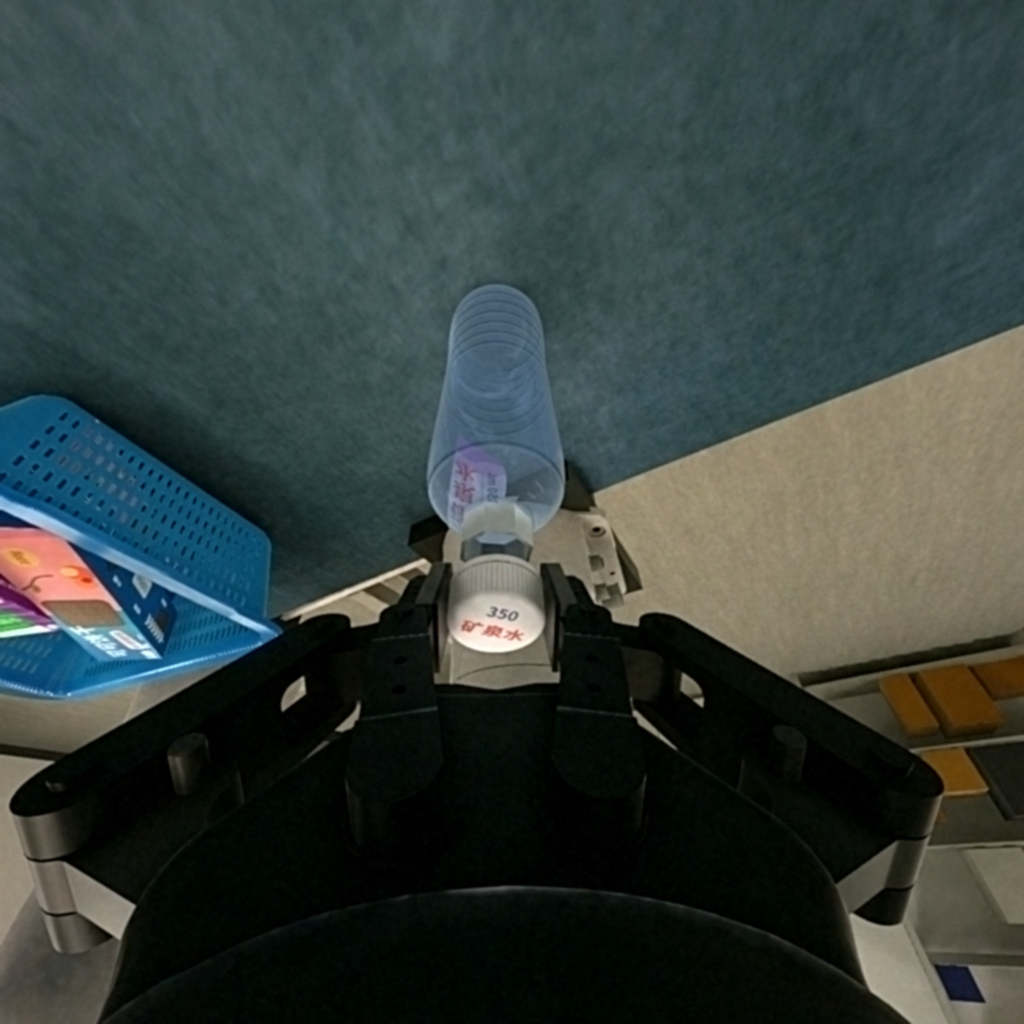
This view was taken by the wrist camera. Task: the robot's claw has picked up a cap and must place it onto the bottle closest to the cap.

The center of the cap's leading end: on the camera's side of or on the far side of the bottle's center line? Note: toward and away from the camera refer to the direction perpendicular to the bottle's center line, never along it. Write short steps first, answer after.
Leading end at (496, 586), bottle at (496, 553)
Gap along the axis ≈ 10.0 mm
Pushed straight on, it lands at (496, 563)
Its miss has a component of 10.2 px away from the camera
Scale that way ≈ 1.55 px/mm
Offset = 10.2 / 1.55 = 6.6 mm
So: far side

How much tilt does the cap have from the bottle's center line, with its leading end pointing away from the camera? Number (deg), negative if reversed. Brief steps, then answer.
If it were straight, the cap would be seen about 59° from end-on
It's seen about 49° from end-on
Its tail end leans 59 - 49 = 10° towards the camera, so its leading end points away from the camera
So: 10

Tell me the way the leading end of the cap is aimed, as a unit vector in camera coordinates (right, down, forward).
[-0.03, -0.62, 0.78]

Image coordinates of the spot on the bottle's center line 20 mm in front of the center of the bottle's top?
(495, 602)

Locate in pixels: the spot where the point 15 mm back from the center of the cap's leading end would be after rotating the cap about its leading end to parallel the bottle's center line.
(496, 625)

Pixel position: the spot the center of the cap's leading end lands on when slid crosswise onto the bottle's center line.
(496, 576)

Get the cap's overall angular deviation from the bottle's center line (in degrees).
10°
